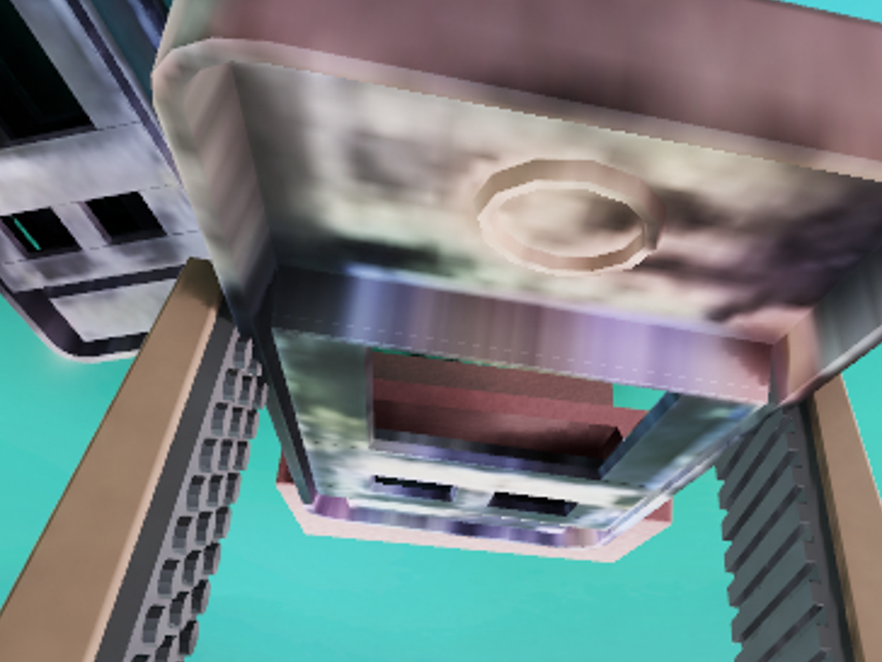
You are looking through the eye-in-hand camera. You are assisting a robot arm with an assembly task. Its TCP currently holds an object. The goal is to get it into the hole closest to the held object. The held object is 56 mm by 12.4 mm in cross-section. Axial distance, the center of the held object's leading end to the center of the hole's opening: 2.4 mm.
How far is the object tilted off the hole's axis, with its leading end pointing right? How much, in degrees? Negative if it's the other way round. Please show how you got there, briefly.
Leading end at [458, 505]
50 mm back along its center line: [487, 430]
If it were straight, that would be at [478, 434]
The difference has a component of 9.6 px right
At about 7.01 px/mm, that's 9.6 / 7.01 = 1.4 mm
Its tail end leans asin(1.4 / 50) = 2° that way, so its leading end points left
Final answer: -2
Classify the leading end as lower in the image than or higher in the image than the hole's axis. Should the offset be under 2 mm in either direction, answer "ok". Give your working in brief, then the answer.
Leading end at [458, 505], hole at [485, 442]
Gap along the axis ≈ 2.4 mm
Pushed straight in, it lands at [458, 508]
Its miss has a component of 66.6 px down in the image
Scale that way ≈ 4.86 px/mm
Offset = 66.6 / 4.86 = 13.7 mm
Final answer: Lower
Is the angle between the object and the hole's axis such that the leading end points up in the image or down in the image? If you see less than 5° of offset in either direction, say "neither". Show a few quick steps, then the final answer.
Leading end at [458, 505]
50 mm back along its center line: [487, 430]
If it were straight, that would be at [478, 434]
The difference has a component of 4.5 px up in the image
At about 6.73 px/mm, that's 4.5 / 6.73 = 0.7 mm
Its tail end leans asin(0.7 / 50) = 1° that way, so its leading end points down in the image
Final answer: neither
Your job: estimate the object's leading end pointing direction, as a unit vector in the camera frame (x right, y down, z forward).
[-0.18, 0.31, 0.93]
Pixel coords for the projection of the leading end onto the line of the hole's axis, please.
[486, 439]
